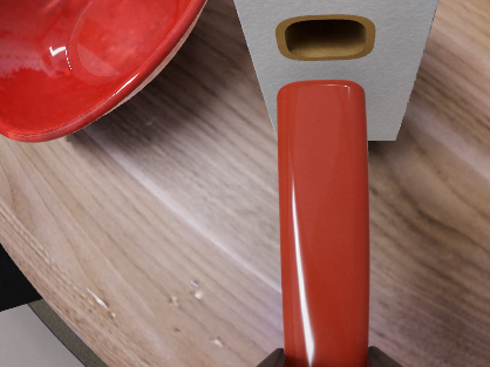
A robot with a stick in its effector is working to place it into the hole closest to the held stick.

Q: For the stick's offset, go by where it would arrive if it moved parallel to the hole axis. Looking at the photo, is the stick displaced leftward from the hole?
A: Yes
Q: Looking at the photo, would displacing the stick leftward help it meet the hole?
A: No
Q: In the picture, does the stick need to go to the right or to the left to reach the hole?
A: It needs to go to the right.
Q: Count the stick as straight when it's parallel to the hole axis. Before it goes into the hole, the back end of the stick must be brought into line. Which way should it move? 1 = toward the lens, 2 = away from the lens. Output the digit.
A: 1
